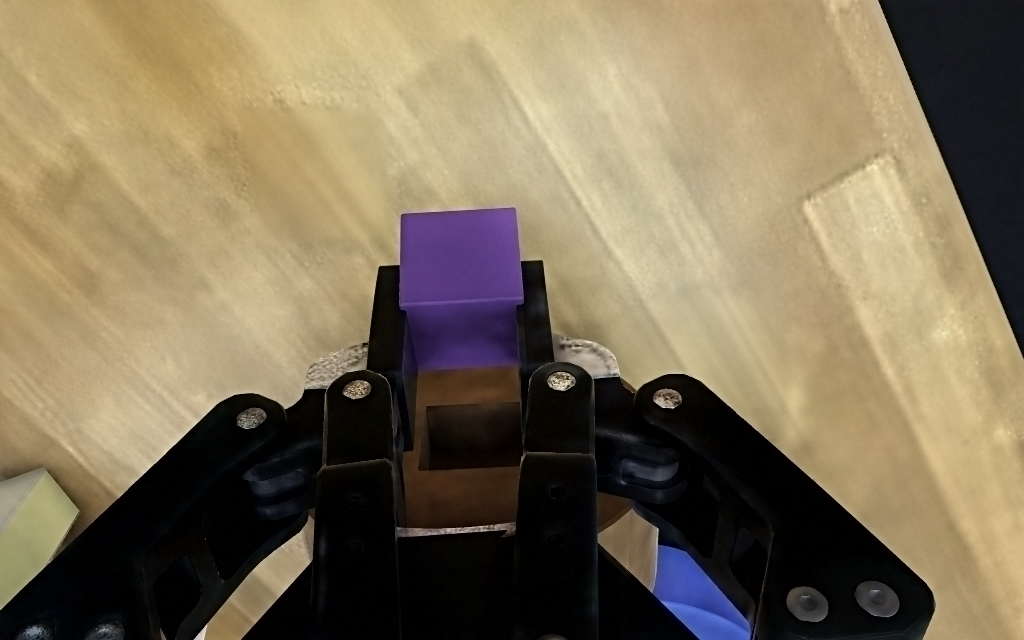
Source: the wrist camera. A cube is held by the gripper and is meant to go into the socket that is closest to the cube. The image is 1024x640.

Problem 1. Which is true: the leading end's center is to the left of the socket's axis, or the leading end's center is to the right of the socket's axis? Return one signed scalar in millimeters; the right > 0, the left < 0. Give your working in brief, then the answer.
Leading end at (466, 323), socket at (476, 434)
Gap along the axis ≈ 32.1 mm
Pushed straight in, it lands at (475, 434)
Its miss has a component of 0.8 px to the left
Scale that way ≈ 3.97 px/mm
Offset = 0.8 / 3.97 = 0.2 mm
Final answer: -0.2
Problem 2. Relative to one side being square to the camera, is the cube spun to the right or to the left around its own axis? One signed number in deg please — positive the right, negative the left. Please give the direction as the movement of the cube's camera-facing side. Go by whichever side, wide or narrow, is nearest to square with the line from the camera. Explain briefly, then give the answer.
Across its leading end, its midline runs from (412, 326) to (520, 320)
Square to the camera, that would run from (412, 328) to (520, 318)
So it's rolled about 3° to the left
Final answer: -3
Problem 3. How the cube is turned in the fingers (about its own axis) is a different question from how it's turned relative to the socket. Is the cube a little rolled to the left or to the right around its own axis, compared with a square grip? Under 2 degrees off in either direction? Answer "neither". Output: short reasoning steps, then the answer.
Across its leading end, its midline runs from (412, 326) to (520, 320)
Square in the fingers, that would run from (412, 325) to (520, 321)
So it's rolled about 1° to the right
Final answer: neither
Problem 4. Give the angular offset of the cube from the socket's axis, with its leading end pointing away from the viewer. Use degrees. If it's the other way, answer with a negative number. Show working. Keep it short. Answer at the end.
If it were straight, the cube would be seen about 61° from end-on
It's seen about 36° from end-on
Its tail end leans 61 - 36 = 25° toward the viewer, so its leading end points away from the viewer
Final answer: 25
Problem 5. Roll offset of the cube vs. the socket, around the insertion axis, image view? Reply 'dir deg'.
ccw 2
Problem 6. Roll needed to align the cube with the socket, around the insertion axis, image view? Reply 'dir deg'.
cw 2
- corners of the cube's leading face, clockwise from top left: (412, 283), (517, 277), (524, 365), (412, 372)
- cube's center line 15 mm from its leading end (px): (462, 284)
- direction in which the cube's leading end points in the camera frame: [0.02, 0.58, 0.81]
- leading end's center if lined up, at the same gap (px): (467, 323)
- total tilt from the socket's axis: 26 degrees
